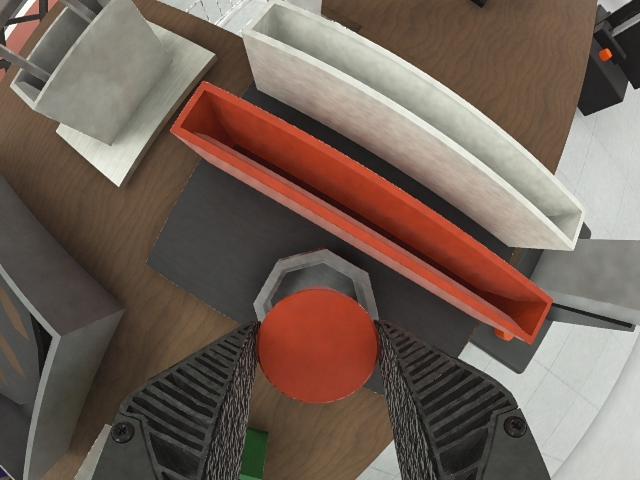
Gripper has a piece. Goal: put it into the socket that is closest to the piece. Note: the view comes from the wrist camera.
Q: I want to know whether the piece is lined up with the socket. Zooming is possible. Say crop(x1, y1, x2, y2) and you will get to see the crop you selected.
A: crop(190, 210, 400, 420)
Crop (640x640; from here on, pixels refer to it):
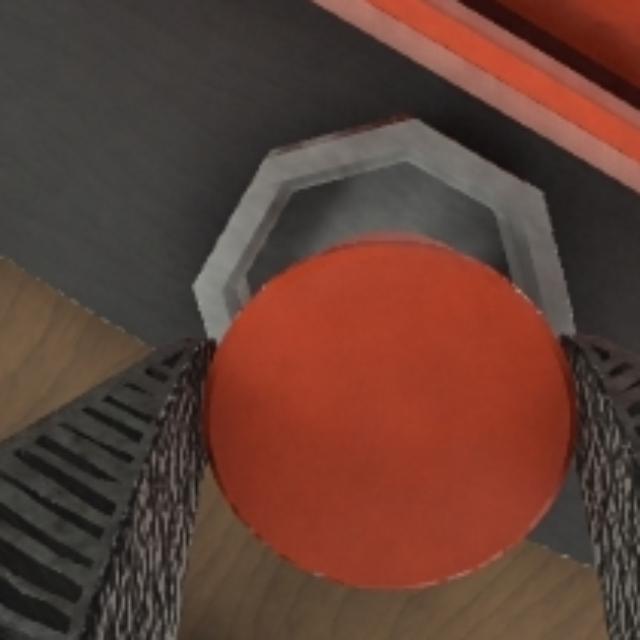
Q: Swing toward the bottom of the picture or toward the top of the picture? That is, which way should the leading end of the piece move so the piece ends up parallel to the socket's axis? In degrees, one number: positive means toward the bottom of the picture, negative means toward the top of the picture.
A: 0.0
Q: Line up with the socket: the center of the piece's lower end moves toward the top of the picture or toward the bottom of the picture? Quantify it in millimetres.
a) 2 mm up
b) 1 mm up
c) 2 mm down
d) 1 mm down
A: a
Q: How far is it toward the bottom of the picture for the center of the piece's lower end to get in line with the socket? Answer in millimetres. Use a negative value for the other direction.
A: -2
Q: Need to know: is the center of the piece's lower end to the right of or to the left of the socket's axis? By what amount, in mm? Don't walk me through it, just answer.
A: 0 mm
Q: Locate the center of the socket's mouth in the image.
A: [386, 311]
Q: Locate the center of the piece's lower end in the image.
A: [389, 343]
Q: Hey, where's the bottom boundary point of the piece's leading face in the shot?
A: [389, 450]
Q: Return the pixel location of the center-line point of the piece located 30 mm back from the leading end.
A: [389, 419]
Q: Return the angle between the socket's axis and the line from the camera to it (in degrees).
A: 14.6 degrees
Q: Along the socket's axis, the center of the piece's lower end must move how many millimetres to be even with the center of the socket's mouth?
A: Unclear when looking along the axis: probably 0 to 14 mm. A side view would help.
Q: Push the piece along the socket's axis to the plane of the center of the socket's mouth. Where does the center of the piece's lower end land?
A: [385, 324]
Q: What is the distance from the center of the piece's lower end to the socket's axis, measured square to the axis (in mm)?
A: 2 mm
